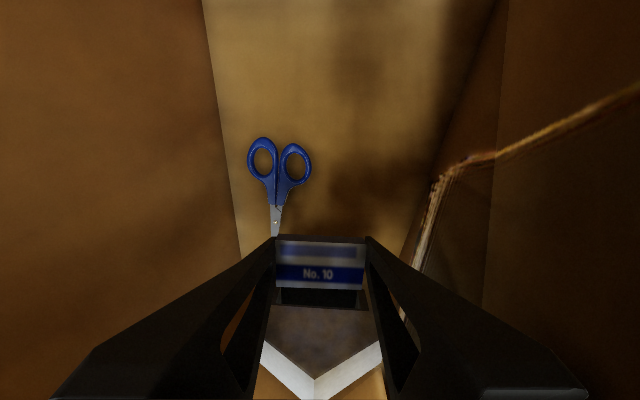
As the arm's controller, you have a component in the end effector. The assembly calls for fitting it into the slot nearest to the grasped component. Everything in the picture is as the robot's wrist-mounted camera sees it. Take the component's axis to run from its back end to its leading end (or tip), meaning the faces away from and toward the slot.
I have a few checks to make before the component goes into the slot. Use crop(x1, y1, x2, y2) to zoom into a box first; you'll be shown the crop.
crop(220, 210, 400, 390)
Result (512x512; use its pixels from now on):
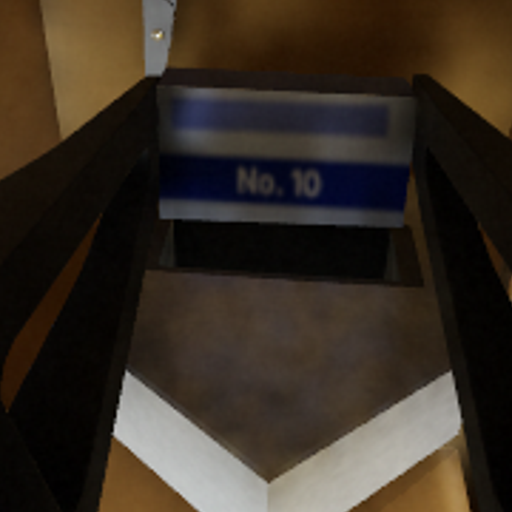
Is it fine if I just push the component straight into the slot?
Not yet. Swing the component's back end 14° towards the camera, pivoting on its leading end. Shift the component 2.2 mm away from the camera. Then slide it straight in.
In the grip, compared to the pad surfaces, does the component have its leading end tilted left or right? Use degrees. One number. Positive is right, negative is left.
-3
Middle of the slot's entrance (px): [279, 246]
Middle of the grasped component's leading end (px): [281, 207]
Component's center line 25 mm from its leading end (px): [286, 92]
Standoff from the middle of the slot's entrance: 13.1 mm
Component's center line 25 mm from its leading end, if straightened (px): [286, 106]
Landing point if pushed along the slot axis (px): [279, 254]
